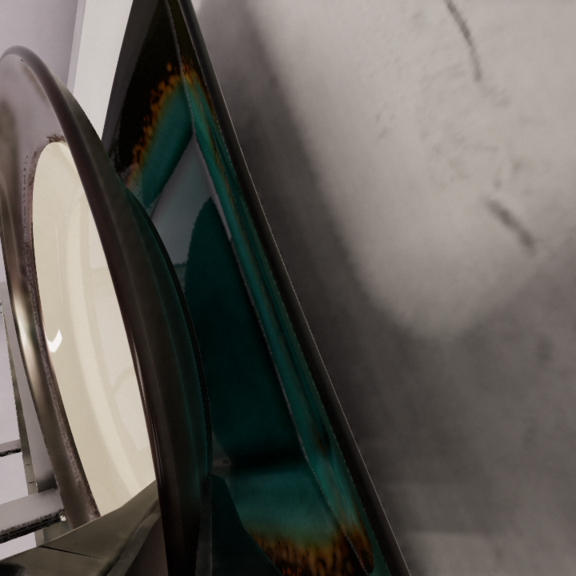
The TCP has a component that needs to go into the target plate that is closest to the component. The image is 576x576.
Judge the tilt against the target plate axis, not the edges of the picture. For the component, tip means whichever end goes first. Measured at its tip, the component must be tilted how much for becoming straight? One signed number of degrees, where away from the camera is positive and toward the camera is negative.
-2.0°
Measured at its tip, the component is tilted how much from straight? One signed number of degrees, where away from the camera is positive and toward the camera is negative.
+2.0°
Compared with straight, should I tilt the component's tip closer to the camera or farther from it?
Closer to the camera.
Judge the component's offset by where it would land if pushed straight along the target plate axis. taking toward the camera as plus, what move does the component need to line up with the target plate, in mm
+2.2 mm
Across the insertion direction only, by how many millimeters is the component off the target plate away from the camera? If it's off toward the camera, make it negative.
+2.2 mm
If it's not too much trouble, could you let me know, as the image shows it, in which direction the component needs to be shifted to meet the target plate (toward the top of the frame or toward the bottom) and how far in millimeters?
Toward the bottom of the frame, 1.1 mm
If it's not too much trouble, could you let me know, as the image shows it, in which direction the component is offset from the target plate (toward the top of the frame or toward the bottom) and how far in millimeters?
Toward the top of the frame, 1.1 mm
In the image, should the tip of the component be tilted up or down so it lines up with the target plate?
down
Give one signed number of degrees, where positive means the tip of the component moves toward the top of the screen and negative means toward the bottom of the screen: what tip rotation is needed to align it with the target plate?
-3.7
